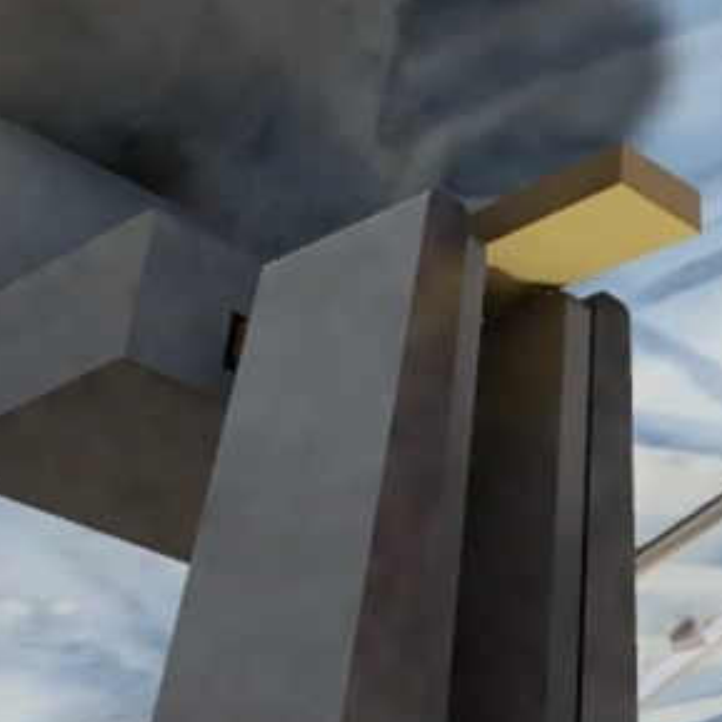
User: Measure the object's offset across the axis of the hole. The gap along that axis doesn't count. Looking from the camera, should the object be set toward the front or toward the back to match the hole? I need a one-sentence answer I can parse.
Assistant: It should be set toward the back.

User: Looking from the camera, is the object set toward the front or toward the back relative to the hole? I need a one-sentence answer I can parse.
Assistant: It is set toward the front.
